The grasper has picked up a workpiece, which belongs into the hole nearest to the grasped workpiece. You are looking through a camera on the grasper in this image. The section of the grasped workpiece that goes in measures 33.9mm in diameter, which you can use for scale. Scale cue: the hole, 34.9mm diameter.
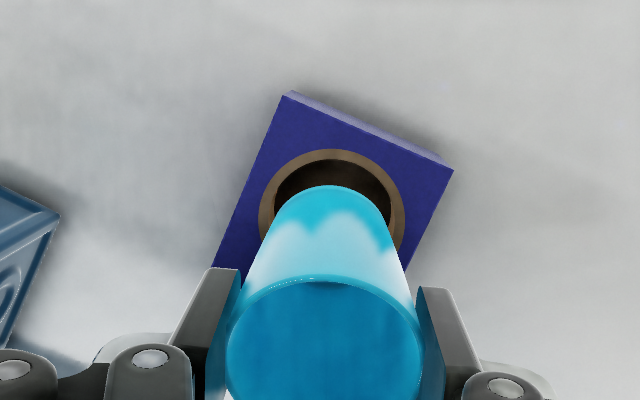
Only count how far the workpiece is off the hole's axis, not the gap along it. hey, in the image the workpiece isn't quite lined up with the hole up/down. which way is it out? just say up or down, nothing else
down

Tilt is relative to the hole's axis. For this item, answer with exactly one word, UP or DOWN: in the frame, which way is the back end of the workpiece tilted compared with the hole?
DOWN

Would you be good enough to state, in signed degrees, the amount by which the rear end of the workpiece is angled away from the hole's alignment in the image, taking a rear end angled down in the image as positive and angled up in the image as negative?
+13°

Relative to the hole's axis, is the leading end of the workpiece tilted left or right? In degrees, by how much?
0°

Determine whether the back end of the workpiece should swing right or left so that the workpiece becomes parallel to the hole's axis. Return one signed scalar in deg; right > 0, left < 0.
0

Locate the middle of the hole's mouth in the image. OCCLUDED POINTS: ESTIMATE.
(331, 221)

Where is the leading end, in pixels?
(329, 237)

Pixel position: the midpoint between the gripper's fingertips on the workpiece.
(325, 314)

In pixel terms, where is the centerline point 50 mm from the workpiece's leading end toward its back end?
(323, 354)

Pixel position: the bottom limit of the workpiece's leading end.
(329, 286)

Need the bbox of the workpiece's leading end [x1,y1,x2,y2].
[271, 183, 387, 286]

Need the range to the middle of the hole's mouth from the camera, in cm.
18.5 cm

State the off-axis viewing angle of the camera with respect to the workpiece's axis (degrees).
28°

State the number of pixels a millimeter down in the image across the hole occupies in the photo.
3.5

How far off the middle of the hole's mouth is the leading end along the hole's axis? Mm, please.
Can't tell exactly from nearly end-on: probably 0 to 14 mm. A side view would help.

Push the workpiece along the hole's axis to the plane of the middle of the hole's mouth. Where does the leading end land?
(330, 229)

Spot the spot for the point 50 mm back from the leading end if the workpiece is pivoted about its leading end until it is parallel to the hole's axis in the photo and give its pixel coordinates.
(323, 303)
